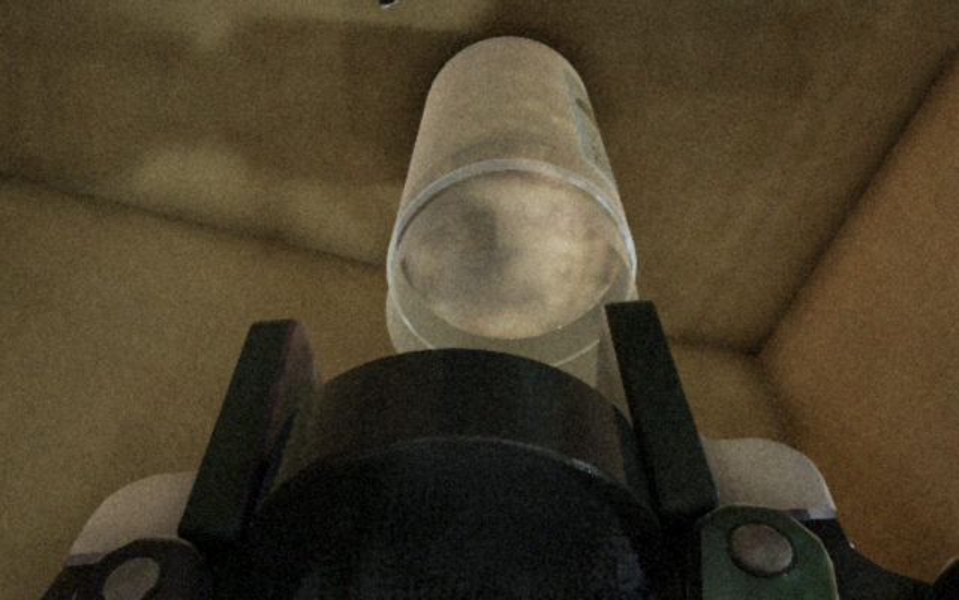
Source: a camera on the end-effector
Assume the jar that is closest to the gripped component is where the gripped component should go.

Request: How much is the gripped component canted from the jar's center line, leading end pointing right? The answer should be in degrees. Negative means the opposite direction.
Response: 0
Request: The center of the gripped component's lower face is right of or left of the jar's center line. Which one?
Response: Left
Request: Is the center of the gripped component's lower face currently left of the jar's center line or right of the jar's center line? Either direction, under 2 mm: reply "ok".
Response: Left
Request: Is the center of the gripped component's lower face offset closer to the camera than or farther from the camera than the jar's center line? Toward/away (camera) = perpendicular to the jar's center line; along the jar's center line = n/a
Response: Farther
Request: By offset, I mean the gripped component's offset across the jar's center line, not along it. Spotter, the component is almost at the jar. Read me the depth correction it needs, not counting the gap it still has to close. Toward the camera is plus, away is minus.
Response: +1.6 mm
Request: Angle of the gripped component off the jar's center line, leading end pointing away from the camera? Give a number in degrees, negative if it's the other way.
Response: -1
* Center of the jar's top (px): (511, 321)
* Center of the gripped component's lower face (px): (459, 488)
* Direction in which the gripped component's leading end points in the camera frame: [0.01, -0.59, 0.81]
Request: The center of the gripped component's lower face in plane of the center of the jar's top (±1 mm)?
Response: No
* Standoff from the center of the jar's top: 3.14 cm
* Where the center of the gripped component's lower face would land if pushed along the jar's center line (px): (466, 329)
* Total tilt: 1°
